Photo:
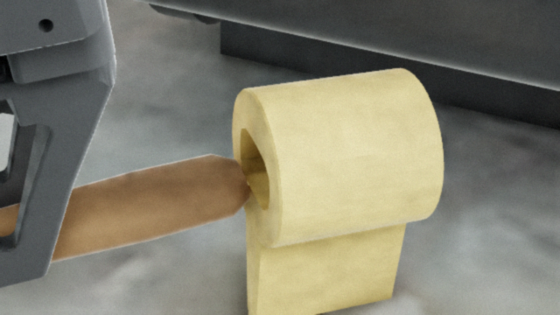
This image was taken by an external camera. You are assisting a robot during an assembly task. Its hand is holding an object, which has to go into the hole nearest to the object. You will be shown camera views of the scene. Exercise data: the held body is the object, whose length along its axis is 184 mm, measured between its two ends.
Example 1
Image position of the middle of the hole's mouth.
[254, 168]

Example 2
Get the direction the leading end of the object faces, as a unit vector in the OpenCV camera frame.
[0.94, -0.24, 0.23]

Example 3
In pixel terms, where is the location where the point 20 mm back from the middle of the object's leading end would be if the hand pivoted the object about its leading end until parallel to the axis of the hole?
[172, 190]

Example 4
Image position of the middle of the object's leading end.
[242, 179]

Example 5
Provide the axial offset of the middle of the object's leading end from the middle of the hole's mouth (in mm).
0.8

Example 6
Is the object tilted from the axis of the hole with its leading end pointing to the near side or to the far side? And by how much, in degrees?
3° to the near side

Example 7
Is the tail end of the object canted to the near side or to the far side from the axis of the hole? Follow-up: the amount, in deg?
3° to the far side

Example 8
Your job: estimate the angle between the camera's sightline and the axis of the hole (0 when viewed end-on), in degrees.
75

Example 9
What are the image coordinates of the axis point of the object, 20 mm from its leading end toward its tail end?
[173, 196]

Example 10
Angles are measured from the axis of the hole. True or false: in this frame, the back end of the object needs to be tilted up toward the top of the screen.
True

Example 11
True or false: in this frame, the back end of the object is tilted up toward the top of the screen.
False

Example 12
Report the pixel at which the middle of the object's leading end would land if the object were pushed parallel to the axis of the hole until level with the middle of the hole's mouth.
[244, 178]

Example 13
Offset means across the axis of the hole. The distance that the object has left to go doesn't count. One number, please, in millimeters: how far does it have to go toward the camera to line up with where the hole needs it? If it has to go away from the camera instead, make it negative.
+12.0 mm

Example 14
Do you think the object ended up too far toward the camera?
No

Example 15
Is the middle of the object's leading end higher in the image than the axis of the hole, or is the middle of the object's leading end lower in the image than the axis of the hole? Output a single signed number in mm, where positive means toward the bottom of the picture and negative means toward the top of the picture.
+2.3
